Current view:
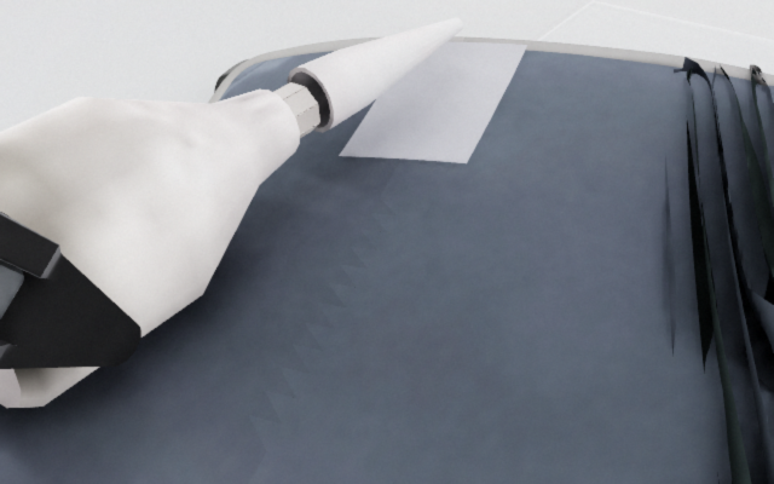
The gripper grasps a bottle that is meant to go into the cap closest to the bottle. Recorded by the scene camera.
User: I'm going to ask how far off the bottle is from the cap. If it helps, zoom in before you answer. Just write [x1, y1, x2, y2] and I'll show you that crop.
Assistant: [110, 10, 350, 250]
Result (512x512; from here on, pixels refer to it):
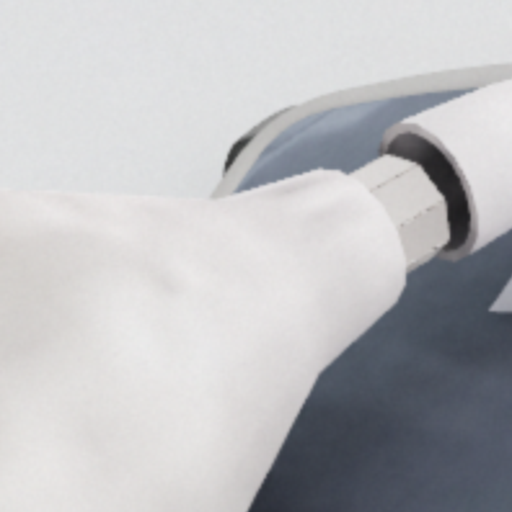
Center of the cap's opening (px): (427, 192)
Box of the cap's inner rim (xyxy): [385, 132, 470, 250]
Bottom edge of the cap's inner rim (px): (456, 249)
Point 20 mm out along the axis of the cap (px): (276, 269)
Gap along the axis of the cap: 1.5 mm
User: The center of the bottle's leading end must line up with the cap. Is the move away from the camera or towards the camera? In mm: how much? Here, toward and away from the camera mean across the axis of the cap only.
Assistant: Towards, 2.2 mm
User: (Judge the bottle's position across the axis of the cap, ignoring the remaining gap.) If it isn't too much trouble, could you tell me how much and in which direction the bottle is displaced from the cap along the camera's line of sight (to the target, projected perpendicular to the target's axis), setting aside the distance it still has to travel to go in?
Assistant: 2.2 mm away from the camera
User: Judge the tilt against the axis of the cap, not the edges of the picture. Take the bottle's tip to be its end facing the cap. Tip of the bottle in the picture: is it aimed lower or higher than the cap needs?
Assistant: higher
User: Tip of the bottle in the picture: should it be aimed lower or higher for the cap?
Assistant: lower
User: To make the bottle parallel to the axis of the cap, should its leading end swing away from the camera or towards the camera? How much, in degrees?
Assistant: Towards, 6°
